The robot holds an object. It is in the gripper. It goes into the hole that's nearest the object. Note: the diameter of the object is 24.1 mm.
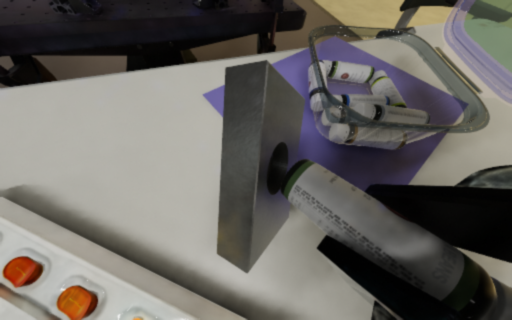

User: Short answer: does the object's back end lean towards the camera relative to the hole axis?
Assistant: Yes
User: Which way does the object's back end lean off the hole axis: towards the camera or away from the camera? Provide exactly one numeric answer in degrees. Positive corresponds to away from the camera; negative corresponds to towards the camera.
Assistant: -7
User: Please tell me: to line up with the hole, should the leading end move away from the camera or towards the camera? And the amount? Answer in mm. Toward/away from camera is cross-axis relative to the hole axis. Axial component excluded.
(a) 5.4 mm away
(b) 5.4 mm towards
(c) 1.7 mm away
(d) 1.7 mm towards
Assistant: b
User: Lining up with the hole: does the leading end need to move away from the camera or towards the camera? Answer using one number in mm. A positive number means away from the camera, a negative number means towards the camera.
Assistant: -5.4
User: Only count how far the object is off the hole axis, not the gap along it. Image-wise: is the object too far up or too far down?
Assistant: Too far down
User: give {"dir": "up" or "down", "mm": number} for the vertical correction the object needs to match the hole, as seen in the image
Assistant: {"dir": "up", "mm": 1.9}
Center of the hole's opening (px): (279, 168)
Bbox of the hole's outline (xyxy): [266, 142, 288, 194]
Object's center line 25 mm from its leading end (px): (337, 207)
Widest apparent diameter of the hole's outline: 54 px
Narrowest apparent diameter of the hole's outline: 19 px
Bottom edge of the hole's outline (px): (273, 194)
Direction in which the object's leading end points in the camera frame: [-0.65, -0.52, 0.56]
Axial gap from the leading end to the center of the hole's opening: 6.7 mm
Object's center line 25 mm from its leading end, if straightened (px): (346, 187)
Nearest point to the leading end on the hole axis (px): (291, 171)
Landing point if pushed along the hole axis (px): (281, 172)
